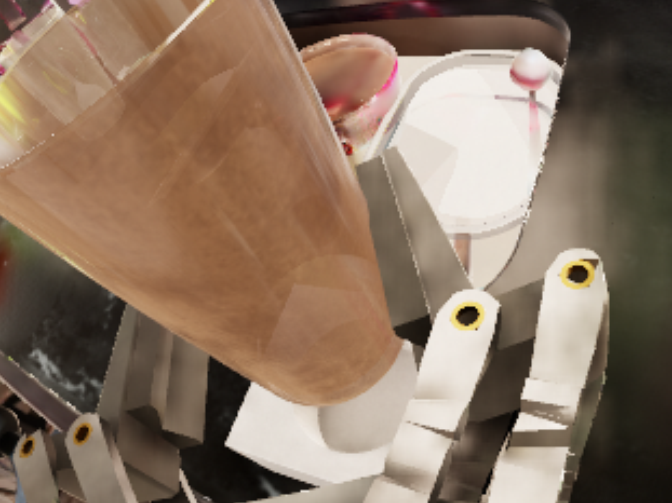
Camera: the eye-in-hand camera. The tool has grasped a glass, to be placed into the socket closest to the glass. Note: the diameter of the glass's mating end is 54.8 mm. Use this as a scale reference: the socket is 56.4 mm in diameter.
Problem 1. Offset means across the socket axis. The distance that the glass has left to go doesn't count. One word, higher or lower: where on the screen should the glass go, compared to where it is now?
higher

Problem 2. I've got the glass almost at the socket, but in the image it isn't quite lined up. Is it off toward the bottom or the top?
bottom

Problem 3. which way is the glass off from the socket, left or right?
right

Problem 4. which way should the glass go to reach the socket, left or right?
left

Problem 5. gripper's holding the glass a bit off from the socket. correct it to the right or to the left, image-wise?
to the left
